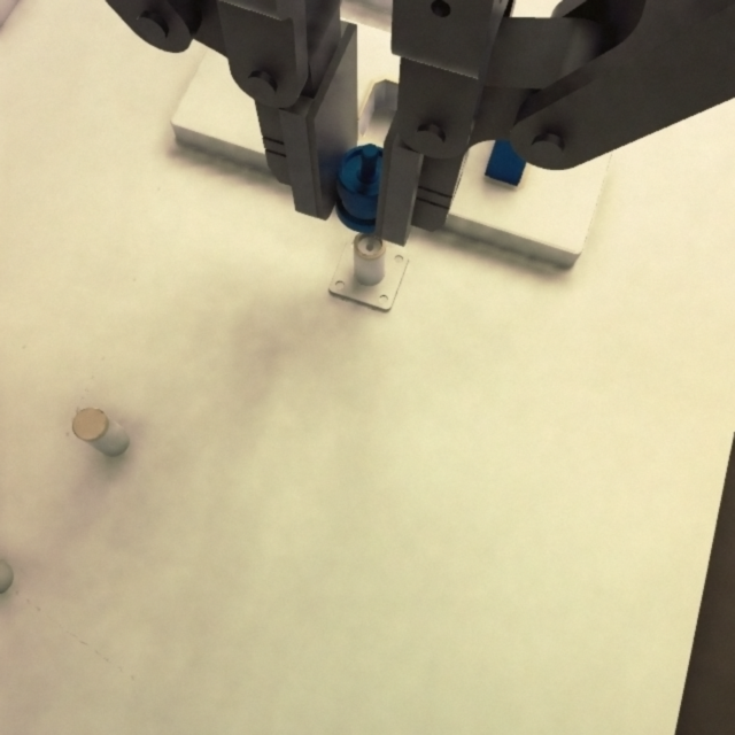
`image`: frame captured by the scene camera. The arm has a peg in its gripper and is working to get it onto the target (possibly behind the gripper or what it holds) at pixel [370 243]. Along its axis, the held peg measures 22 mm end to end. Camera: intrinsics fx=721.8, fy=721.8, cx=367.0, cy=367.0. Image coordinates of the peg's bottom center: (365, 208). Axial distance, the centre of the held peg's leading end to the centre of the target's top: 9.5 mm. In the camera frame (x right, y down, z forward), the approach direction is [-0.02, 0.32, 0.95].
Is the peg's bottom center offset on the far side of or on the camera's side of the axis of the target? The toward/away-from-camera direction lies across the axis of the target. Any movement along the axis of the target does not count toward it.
far side
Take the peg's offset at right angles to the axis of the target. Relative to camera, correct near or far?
Near
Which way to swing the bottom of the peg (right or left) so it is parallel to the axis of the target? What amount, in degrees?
right, 1 deg
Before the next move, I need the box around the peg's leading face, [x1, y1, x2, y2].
[335, 182, 395, 234]
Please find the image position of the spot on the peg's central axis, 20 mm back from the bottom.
(368, 155)
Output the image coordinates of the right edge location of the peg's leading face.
(395, 210)
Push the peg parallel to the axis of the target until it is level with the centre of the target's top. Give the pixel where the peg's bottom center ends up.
(364, 228)
